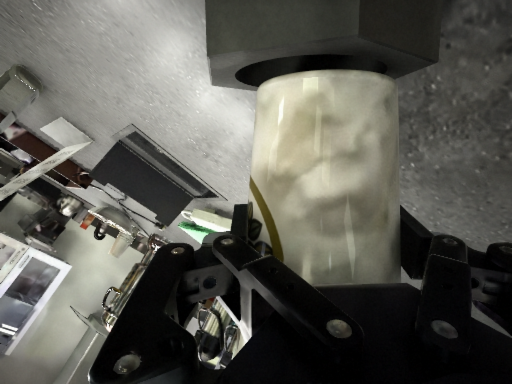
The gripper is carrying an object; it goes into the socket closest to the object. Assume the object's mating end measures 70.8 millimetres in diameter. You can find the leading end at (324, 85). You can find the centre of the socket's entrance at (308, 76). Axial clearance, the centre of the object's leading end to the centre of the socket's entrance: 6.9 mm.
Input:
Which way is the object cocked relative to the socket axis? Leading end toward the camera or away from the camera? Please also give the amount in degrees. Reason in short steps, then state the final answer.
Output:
If it were straight, the object would be seen about 80° from end-on
It's seen about 78° from end-on
Its back end leans 80 - 78 = 2° toward the camera, so its leading end points away from the camera
Answer: Away, 2°
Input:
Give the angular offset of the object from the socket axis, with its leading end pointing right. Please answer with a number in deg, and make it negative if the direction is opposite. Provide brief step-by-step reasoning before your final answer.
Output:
Leading end at (324, 85)
50 mm back along its center line: (320, 187)
If it were straight, that would be at (321, 187)
The difference has a component of 1.1 px left
At about 2.01 px/mm, that's 1.1 / 2.01 = 0.5 mm
Its back end leans asin(0.5 / 50) = 1° that way, so its leading end points right
Answer: 1
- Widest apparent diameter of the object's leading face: 138 px
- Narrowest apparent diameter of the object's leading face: 29 px
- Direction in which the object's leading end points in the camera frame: [0.01, -0.99, -0.13]
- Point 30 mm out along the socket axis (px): (307, 134)
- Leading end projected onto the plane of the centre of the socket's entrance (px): (324, 70)
